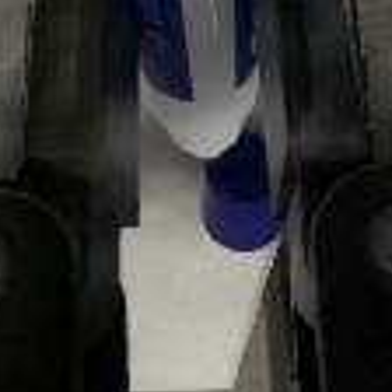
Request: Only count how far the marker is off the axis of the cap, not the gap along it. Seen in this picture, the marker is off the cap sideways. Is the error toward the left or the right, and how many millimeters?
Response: Toward the left, 7 mm

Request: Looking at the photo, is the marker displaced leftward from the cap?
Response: Yes
